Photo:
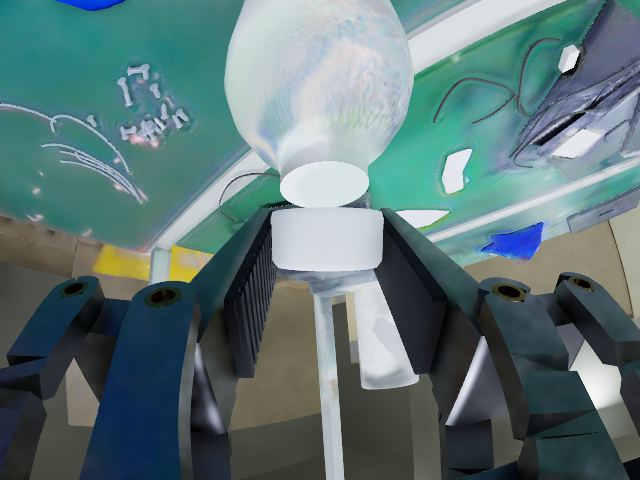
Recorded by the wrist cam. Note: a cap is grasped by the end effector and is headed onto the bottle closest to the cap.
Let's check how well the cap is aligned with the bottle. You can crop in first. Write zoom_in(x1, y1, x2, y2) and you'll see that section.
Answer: zoom_in(230, 130, 410, 310)
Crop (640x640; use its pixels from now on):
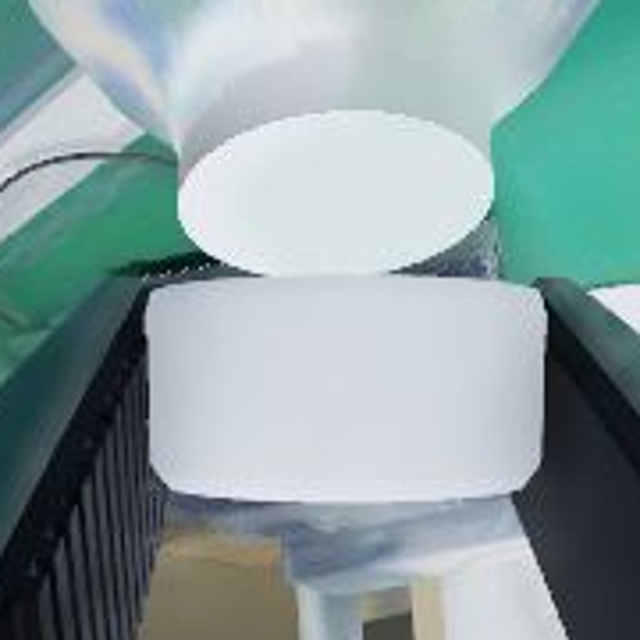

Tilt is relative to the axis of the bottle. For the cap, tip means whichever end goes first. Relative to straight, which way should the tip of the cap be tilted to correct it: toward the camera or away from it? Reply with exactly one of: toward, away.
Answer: away

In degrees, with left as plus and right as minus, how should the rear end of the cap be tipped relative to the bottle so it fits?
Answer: -5°

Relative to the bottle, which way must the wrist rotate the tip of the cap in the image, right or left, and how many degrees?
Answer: Left, 5 degrees
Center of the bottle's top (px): (336, 205)
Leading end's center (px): (345, 295)
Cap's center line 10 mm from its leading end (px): (345, 406)
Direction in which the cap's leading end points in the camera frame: [0.00, -1.00, 0.00]
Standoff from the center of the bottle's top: 0.97 cm
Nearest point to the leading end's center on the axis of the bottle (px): (345, 296)
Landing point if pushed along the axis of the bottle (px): (337, 204)
